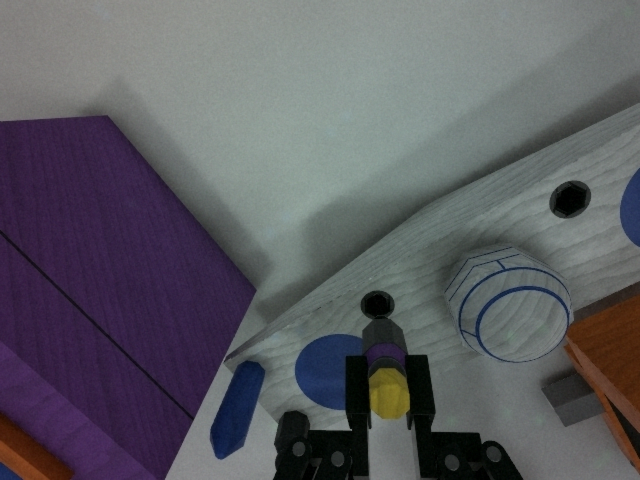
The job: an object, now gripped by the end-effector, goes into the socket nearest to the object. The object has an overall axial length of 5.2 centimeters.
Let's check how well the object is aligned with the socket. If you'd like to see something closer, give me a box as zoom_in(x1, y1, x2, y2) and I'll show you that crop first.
zoom_in(290, 250, 430, 390)
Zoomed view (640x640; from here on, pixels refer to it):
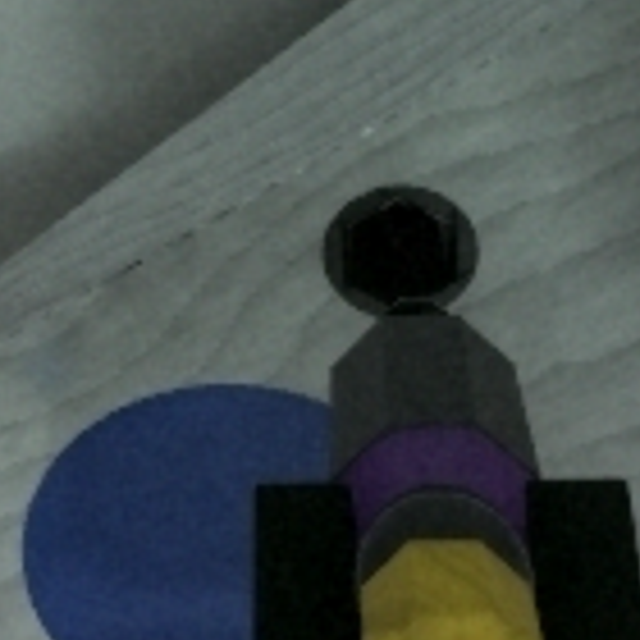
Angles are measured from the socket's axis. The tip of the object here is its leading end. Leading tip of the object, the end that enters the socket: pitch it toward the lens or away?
Toward the lens
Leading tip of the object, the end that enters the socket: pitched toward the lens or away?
Away
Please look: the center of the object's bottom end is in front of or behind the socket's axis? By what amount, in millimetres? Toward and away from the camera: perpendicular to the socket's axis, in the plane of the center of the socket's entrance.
2 mm behind
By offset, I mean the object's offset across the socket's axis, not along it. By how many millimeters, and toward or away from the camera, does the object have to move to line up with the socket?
2 mm toward the camera.
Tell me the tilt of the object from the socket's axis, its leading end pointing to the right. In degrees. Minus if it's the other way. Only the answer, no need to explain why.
1
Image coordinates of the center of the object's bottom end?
[415, 329]
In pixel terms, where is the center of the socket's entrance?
[400, 253]
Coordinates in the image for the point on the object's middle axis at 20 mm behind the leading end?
[427, 436]
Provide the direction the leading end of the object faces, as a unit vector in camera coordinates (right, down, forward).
[0.12, -0.18, 0.98]
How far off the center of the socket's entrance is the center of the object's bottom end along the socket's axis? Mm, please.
9 mm
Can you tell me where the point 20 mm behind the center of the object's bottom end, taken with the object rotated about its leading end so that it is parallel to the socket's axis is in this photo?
[437, 478]
